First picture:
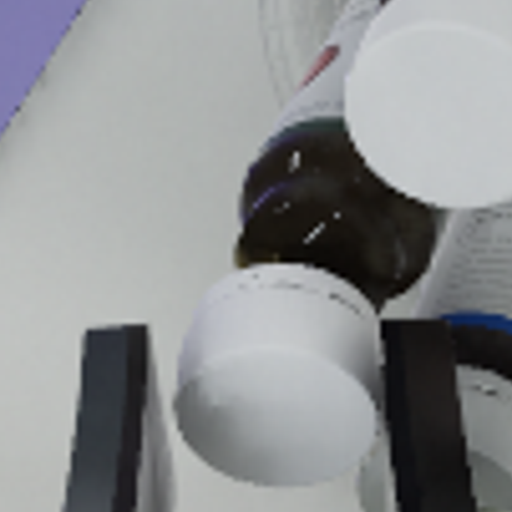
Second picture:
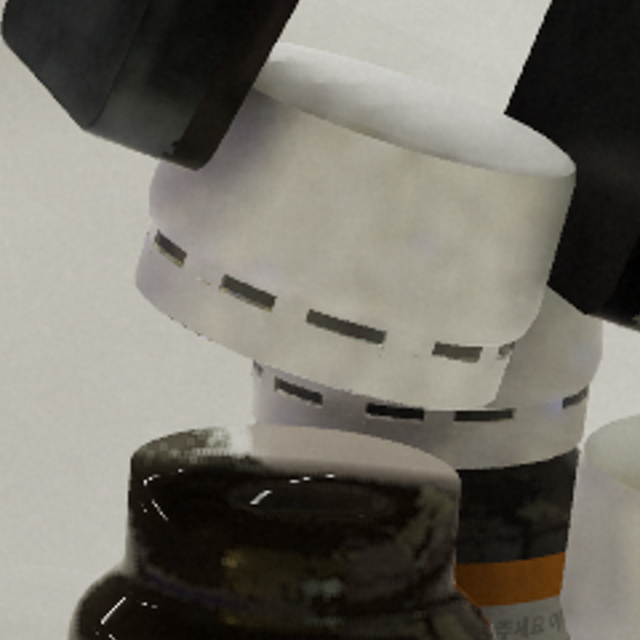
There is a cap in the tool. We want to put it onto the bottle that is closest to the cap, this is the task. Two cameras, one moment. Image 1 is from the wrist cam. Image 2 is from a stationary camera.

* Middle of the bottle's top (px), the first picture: (311, 272)
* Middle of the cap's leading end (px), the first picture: (286, 333)
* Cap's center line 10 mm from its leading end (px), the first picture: (278, 399)
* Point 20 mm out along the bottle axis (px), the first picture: (251, 387)
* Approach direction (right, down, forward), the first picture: [0.35, -0.43, 0.83]
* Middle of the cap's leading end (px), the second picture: (314, 336)
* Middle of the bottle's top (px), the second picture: (295, 471)
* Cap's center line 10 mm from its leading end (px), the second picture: (371, 164)
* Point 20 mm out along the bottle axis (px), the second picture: (320, 115)
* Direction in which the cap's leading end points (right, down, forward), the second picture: [-0.31, 0.94, 0.15]
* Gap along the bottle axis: 8.3 mm
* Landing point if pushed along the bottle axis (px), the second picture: (304, 483)
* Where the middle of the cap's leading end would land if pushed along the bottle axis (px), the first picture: (309, 288)

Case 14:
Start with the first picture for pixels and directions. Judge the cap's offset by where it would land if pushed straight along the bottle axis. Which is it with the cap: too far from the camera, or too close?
Too far from the camera, 2.2 mm.

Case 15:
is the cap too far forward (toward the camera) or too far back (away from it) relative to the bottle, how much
too far back, 2.2 mm

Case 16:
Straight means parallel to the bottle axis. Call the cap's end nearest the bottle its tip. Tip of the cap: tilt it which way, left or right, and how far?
14° to the right

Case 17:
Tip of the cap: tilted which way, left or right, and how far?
14° to the left

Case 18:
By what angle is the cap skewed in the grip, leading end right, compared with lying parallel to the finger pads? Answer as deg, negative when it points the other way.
5
